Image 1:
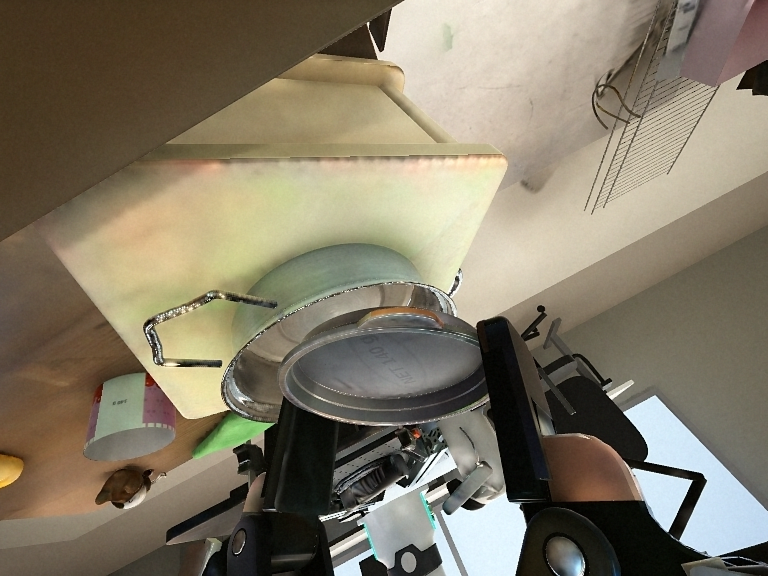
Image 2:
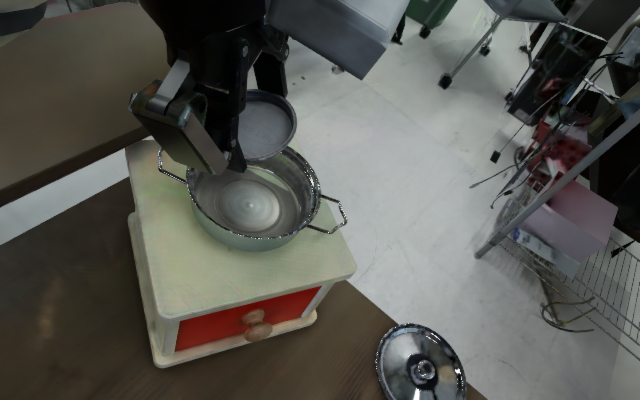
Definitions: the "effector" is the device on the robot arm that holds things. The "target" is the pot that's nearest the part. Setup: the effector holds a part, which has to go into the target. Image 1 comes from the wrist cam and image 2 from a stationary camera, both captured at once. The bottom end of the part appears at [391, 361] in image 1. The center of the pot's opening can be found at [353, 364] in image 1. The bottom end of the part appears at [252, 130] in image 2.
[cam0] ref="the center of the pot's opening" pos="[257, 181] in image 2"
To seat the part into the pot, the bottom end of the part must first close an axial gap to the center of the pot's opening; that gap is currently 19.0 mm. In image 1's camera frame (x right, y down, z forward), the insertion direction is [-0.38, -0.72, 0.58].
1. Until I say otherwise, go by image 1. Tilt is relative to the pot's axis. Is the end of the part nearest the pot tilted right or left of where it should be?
right
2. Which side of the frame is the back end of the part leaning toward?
Left
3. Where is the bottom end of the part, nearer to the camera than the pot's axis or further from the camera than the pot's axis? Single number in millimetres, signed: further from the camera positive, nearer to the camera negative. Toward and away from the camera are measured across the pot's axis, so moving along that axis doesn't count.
-30.6
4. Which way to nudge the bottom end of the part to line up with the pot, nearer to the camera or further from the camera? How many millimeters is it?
30.6 mm further
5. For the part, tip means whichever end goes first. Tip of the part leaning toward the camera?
No
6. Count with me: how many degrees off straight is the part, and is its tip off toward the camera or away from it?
5 degrees, away from the camera.
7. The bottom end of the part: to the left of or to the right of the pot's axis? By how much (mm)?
13.2 mm right
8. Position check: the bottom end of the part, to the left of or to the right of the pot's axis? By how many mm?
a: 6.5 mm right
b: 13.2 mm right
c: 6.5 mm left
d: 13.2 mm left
b
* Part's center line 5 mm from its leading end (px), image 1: [392, 376]
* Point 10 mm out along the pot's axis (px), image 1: [360, 386]
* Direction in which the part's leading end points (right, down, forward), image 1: [-0.02, -0.75, 0.66]
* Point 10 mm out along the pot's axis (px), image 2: [260, 172]
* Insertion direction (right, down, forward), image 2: [-0.32, 0.60, 0.73]
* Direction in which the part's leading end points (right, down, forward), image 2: [0.00, 0.50, 0.87]
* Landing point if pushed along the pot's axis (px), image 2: [247, 148]
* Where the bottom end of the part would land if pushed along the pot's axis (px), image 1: [370, 315]
